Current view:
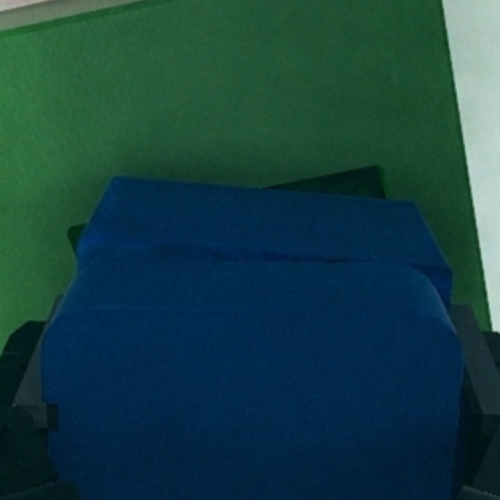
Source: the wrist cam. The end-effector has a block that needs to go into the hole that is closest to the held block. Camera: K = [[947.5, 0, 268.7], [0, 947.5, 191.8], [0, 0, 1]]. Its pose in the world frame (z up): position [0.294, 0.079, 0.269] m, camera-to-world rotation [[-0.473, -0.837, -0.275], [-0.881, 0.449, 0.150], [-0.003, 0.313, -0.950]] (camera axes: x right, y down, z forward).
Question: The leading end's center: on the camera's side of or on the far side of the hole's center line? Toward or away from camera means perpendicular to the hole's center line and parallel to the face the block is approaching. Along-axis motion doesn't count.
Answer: camera's side
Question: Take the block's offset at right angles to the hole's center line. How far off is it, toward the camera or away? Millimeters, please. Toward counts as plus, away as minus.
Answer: +3.6 mm
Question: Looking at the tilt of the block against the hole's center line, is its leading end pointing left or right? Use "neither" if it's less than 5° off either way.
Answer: neither
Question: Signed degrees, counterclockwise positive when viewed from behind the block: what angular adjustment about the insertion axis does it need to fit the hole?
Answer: +17
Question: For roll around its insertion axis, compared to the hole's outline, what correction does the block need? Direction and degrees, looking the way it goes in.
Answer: Counterclockwise 17°
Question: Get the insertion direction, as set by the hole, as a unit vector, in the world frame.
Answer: [0.00, 0.00, -1.00]
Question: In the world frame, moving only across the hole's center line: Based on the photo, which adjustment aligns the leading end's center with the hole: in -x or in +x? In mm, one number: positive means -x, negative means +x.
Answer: +3.4
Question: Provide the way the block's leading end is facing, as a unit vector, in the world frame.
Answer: [-0.01, 0.02, -1.00]
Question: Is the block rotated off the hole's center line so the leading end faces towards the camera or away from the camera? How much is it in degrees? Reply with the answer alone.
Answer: 1° away
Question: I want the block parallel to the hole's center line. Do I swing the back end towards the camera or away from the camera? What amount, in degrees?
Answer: 1° away
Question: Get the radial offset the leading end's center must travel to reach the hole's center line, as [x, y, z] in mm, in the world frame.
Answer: [-3.4, 1.5, 0.0]
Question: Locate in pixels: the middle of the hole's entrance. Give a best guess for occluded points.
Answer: (263, 328)
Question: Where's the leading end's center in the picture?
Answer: (261, 317)
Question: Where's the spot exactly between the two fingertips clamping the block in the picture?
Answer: (263, 346)
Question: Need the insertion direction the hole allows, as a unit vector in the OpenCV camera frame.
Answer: [0.00, -0.31, 0.95]
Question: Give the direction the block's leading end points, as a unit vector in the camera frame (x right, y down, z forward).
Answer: [-0.01, -0.29, 0.96]
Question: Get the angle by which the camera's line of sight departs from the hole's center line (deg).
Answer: 26
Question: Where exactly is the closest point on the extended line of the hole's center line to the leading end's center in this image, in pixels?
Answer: (263, 333)
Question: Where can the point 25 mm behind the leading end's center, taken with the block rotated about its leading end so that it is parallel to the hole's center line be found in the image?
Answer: (260, 377)
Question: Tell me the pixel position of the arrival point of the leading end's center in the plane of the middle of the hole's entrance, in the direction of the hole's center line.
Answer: (261, 312)
